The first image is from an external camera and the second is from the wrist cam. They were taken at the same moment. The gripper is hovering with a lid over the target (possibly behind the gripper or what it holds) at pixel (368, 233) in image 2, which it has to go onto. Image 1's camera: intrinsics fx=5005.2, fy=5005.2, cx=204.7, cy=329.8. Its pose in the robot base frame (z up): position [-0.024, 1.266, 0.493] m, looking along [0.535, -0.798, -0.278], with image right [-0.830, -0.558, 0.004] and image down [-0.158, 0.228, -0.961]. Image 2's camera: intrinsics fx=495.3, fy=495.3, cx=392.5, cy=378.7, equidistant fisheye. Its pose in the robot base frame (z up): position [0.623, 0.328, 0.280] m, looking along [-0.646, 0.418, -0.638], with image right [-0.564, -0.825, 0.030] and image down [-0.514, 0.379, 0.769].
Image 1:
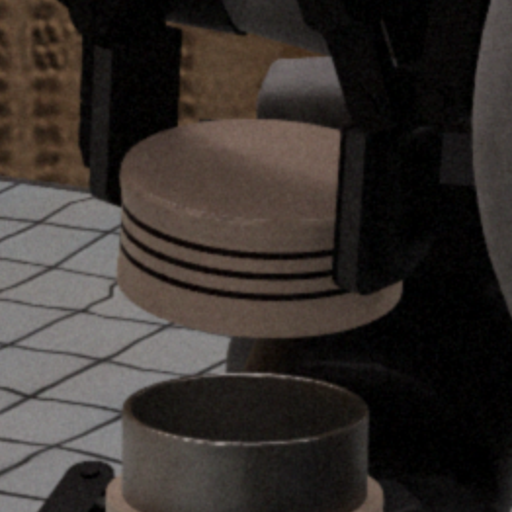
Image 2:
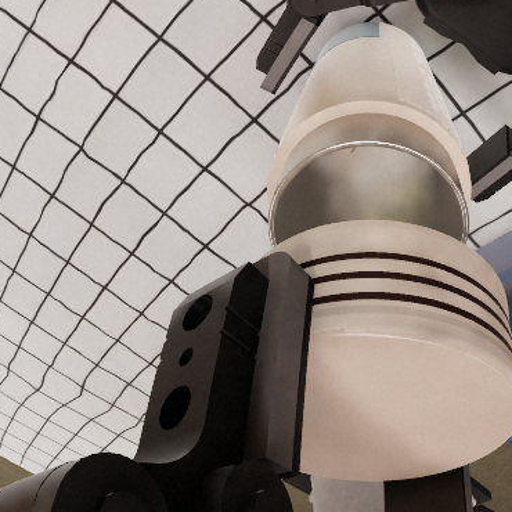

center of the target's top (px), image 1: (245, 406)
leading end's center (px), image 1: (259, 281)
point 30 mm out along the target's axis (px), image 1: (246, 277)
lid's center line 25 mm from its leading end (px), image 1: (264, 176)
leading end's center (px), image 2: (371, 325)
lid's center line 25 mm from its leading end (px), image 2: (371, 420)
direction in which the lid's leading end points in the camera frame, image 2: [-0.02, -0.84, 0.54]
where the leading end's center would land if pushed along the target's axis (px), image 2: (372, 249)
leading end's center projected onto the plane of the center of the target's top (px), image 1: (258, 413)

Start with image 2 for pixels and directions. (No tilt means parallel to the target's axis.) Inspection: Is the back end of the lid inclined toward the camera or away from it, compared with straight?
The back end is inclined 7° away from the camera.

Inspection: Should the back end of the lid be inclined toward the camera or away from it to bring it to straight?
The back end should be inclined 7° toward the camera.

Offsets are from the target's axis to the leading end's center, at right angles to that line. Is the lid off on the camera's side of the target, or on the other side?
the other side

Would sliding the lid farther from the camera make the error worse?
Yes

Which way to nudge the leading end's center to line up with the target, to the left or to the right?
left

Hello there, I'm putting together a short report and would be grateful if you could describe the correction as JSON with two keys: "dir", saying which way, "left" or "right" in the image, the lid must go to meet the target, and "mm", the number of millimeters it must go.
{"dir": "left", "mm": 1.0}
